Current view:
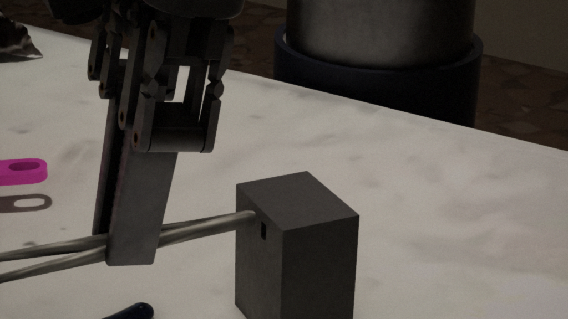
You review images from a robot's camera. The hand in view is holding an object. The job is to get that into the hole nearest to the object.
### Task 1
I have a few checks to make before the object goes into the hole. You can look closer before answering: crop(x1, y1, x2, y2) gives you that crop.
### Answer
crop(190, 180, 290, 280)
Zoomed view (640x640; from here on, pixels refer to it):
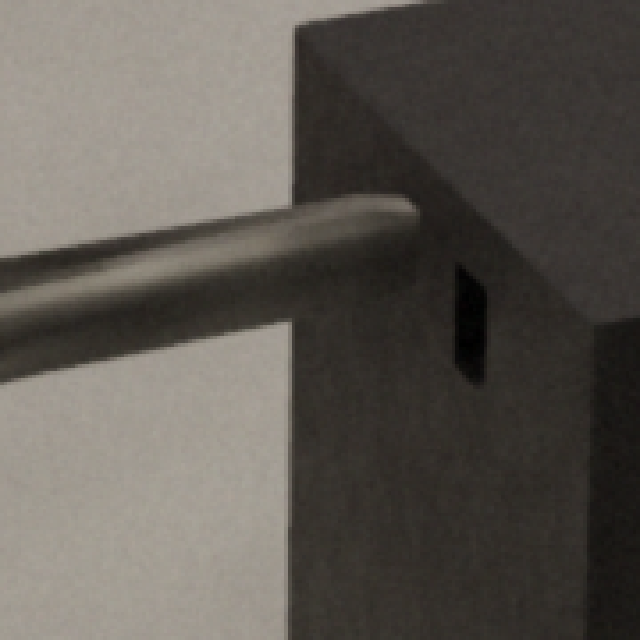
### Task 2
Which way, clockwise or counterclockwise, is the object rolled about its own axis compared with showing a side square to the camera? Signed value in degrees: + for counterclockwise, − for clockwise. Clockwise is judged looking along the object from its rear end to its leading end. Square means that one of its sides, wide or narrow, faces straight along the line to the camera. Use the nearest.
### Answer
-34
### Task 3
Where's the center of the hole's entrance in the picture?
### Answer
(470,328)
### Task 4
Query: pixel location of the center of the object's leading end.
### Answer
(410,239)
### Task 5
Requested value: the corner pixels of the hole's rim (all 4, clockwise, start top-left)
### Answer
(456,260), (487,291), (484,397), (454,365)
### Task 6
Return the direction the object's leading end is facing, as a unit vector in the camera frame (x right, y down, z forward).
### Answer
[0.90, -0.16, 0.40]
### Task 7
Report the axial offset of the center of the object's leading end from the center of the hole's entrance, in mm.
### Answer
3.3 mm
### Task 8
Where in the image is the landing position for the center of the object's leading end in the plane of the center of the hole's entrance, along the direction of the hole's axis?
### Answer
(451,231)
